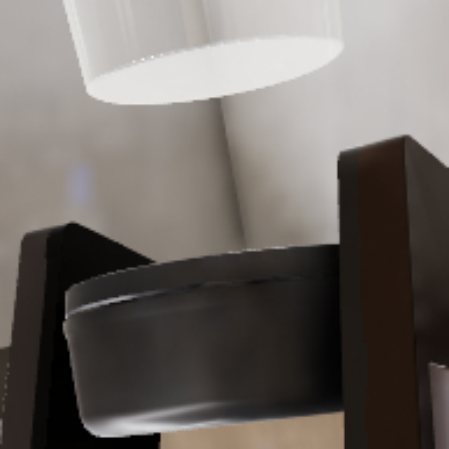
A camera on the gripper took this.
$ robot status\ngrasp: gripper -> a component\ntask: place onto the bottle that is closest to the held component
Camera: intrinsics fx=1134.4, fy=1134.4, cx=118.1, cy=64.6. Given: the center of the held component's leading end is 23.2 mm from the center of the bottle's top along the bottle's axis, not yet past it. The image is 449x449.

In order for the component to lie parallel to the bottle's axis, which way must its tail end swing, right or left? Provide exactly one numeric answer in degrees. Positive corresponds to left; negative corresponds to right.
-2

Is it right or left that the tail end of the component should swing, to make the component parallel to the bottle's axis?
right

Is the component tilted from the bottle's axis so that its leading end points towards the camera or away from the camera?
away

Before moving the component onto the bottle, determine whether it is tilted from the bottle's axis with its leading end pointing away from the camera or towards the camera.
away
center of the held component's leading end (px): (234, 274)
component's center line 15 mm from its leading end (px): (252, 408)
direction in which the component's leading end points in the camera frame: [-0.10, -0.95, 0.30]
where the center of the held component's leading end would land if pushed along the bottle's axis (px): (201, 81)
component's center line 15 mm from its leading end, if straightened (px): (257, 407)
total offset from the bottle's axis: 2.4 mm
